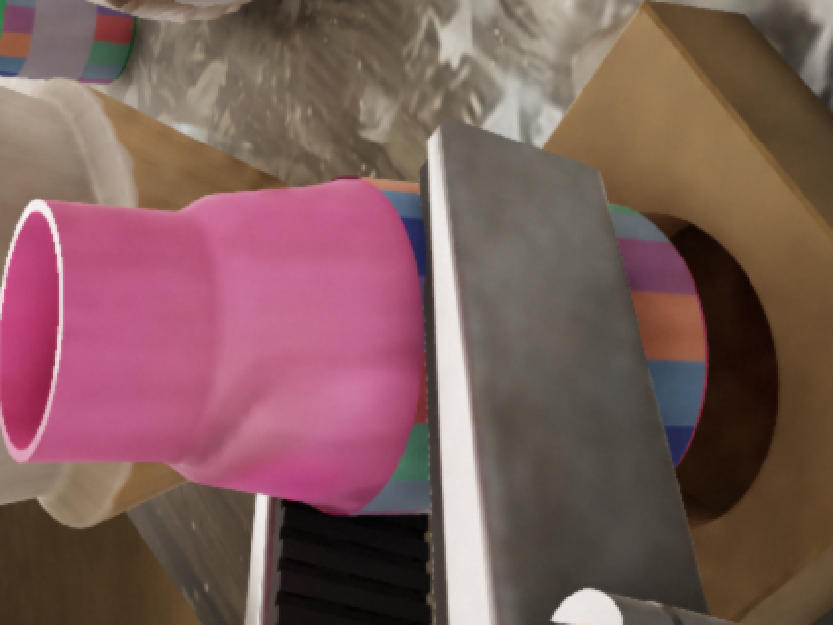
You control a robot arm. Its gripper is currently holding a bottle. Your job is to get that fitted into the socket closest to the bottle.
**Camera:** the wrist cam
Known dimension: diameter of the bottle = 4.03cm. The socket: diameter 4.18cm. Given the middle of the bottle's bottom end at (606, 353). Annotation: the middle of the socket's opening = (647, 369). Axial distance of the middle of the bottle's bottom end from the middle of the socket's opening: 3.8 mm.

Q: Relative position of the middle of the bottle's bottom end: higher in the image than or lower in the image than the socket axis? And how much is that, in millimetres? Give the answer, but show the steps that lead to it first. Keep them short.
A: Leading end at (606, 353), socket at (647, 369)
Gap along the axis ≈ 3.8 mm
Pushed straight in, it lands at (627, 352)
Its miss has a component of 17.2 px toward the top of the picture
Scale that way ≈ 7.52 px/mm
Offset = 17.2 / 7.52 = 2.3 mm
=> 2.3 mm higher

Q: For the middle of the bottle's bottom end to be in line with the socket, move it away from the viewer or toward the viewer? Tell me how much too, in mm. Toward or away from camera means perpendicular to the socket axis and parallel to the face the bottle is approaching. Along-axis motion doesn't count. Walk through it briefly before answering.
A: Leading end at (606, 353), socket at (647, 369)
Gap along the axis ≈ 3.8 mm
Pushed straight in, it lands at (627, 352)
Its miss has a component of 18.5 px away from the viewer
Scale that way ≈ 5.45 px/mm
Offset = 18.5 / 5.45 = 3.4 mm
=> 3.4 mm toward

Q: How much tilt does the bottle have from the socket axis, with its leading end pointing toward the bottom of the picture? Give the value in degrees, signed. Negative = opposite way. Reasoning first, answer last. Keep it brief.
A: Leading end at (606, 353)
50 mm back along its center line: (270, 339)
If it were straight, that would be at (283, 369)
The difference has a component of 31.2 px toward the top of the picture
At about 8.69 px/mm, that's 31.2 / 8.69 = 3.6 mm
Its back end leans asin(3.6 / 50) = 4° that way, so its leading end points toward the bottom of the picture
=> 4

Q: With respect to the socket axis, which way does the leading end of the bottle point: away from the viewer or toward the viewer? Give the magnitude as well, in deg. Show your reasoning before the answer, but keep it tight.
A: Leading end at (606, 353)
50 mm back along its center line: (270, 339)
If it were straight, that would be at (283, 369)
The difference has a component of 13.4 px away from the viewer
At about 4.2 px/mm, that's 13.4 / 4.2 = 3.2 mm
Its back end leans asin(3.2 / 50) = 4° that way, so its leading end points toward the viewer
=> 4 degrees toward
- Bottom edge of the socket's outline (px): (663, 530)
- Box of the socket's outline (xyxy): [542, 213, 778, 530]
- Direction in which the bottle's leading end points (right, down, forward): [0.90, 0.09, 0.42]
